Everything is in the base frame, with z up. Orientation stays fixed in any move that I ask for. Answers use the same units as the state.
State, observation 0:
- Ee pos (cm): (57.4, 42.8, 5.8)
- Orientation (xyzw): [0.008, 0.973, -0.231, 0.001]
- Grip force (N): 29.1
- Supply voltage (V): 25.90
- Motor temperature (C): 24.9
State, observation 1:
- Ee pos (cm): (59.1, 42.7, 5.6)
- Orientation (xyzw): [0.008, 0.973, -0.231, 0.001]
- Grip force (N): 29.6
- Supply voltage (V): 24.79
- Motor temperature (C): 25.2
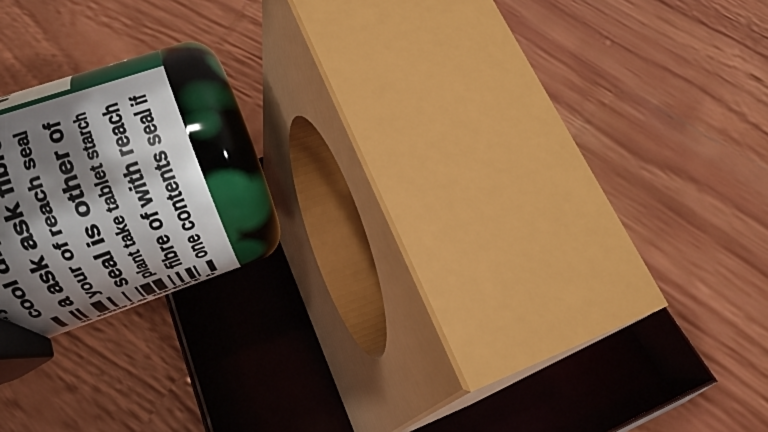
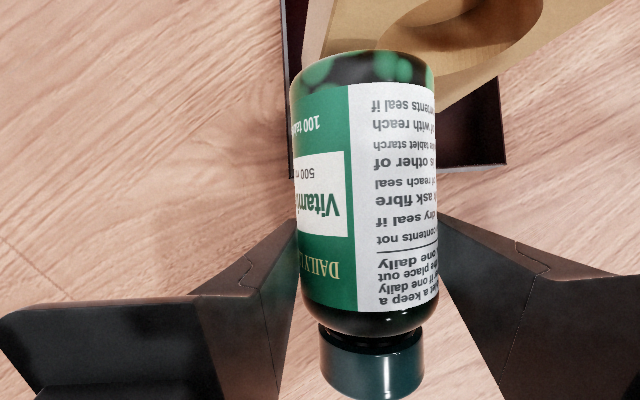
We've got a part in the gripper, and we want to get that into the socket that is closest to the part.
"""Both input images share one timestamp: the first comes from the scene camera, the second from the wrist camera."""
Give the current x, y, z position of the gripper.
(59.1, 42.7, 5.6)
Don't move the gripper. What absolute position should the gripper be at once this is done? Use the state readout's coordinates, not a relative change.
(59.1, 42.7, 5.6)
